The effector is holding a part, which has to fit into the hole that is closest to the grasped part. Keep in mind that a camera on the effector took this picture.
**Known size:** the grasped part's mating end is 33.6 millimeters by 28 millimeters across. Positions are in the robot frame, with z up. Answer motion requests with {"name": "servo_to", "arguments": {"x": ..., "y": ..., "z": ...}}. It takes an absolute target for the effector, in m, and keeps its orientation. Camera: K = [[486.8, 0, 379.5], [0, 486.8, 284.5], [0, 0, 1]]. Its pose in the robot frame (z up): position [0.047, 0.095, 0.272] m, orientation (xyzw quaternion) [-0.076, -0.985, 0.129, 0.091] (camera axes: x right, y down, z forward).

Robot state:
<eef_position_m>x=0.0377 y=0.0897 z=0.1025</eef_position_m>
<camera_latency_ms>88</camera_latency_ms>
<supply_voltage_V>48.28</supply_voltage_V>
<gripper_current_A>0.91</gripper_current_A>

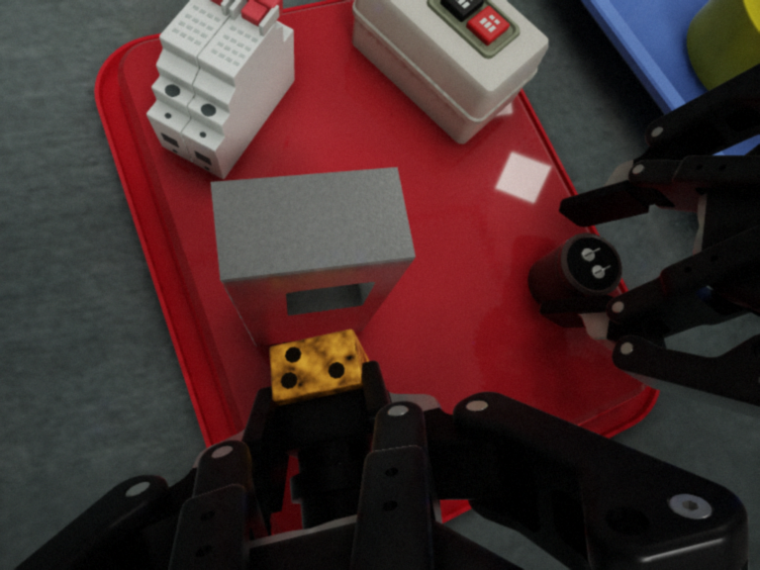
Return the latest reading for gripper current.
0.91 A

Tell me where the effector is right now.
x=0.0377 y=0.0897 z=0.1025
